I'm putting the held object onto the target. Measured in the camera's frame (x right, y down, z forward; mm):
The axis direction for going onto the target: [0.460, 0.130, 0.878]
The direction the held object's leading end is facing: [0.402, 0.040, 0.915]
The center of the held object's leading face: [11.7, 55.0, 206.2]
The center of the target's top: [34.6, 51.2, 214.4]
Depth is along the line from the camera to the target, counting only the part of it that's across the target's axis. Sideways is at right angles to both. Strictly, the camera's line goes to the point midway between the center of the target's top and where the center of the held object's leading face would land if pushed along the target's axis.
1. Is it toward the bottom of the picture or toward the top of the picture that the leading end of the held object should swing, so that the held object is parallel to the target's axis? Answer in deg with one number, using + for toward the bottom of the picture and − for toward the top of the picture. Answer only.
6
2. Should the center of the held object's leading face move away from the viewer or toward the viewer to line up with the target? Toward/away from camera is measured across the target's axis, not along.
Toward
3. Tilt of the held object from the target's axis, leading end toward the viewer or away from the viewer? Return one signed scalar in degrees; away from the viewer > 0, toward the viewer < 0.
2
